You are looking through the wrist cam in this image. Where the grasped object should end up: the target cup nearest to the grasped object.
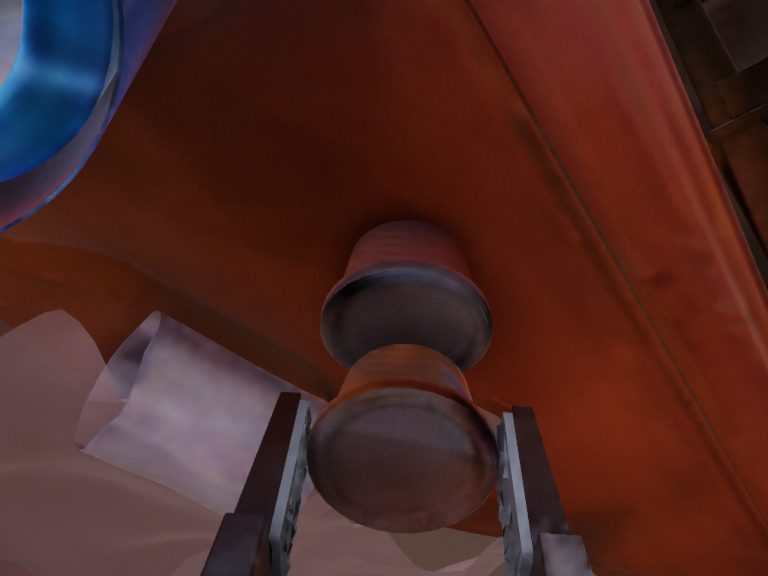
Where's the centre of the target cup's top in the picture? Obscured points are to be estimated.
[405, 335]

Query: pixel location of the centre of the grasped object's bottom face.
[405, 393]

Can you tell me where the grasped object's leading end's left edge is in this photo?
[342, 390]

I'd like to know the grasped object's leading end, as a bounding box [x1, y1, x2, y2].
[343, 341, 468, 441]

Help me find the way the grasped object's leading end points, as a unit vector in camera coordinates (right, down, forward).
[0.05, -0.50, 0.86]

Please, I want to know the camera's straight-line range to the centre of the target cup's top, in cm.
18.3 cm

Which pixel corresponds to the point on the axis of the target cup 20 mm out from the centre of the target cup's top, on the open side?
[403, 403]

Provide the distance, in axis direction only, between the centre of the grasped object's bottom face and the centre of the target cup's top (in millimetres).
8.1 mm

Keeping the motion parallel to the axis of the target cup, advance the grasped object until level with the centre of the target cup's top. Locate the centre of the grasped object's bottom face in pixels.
[406, 367]

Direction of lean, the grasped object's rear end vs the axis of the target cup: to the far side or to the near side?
near side

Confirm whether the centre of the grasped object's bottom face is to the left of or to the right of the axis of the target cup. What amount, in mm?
right, 0.4 mm

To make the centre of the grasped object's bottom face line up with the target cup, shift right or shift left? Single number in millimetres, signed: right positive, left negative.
-0.4

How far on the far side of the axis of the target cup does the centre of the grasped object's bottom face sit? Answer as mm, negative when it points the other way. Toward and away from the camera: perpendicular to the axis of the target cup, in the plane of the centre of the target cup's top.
11.6

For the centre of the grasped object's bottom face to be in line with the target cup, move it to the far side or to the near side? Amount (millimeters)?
near side, 11.6 mm
